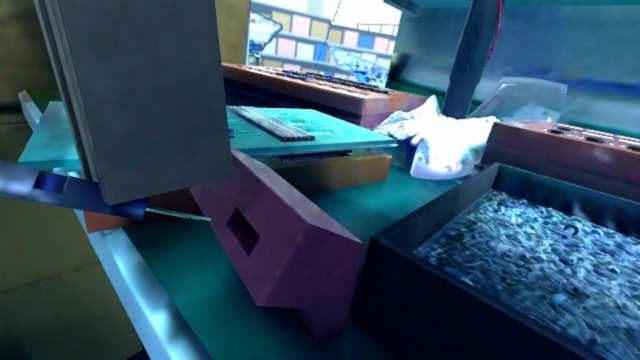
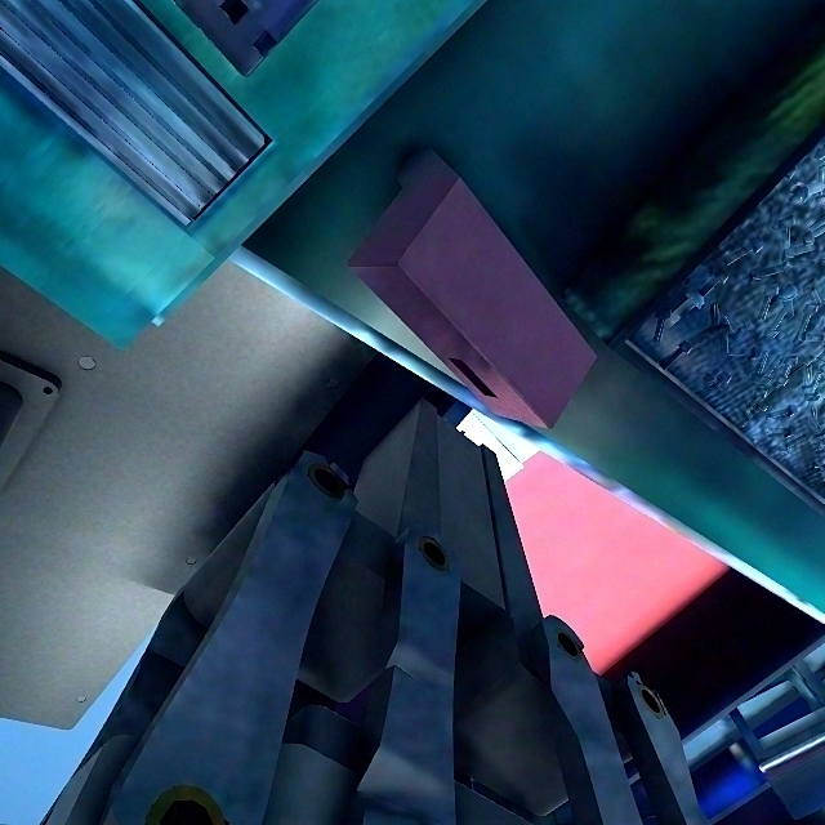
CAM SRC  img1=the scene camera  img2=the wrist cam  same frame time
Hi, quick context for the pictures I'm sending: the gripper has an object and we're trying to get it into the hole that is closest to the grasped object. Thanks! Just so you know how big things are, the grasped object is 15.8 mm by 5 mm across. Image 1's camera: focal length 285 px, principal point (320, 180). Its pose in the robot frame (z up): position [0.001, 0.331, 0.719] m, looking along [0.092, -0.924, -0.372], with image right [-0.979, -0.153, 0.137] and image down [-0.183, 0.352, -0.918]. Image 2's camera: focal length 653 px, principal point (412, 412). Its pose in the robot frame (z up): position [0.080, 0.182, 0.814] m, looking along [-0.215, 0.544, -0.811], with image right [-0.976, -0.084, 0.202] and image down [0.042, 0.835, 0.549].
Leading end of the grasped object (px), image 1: (198, 218)
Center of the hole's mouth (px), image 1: (242, 230)
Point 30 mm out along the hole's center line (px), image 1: (121, 195)
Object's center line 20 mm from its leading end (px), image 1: (101, 199)
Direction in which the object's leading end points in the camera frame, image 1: [0.64, 0.28, 0.71]
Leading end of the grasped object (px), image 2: (446, 419)
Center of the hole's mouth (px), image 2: (473, 378)
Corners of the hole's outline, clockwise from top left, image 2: (447, 357), (461, 359), (498, 398), (483, 394)
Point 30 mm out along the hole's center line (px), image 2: (409, 473)
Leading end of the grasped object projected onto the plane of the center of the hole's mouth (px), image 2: (473, 378)
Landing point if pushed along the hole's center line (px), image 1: (242, 230)
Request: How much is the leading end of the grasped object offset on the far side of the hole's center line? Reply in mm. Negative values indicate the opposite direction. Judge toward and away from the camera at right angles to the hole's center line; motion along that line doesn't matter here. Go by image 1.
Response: -0.2
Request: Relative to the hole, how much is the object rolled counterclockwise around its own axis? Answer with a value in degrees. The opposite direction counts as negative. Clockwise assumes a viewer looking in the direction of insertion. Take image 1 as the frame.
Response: 27
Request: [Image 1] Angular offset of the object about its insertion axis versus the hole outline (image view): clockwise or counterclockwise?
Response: counterclockwise
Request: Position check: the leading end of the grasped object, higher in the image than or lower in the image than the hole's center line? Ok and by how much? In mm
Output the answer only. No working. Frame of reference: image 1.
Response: 0.2 mm lower
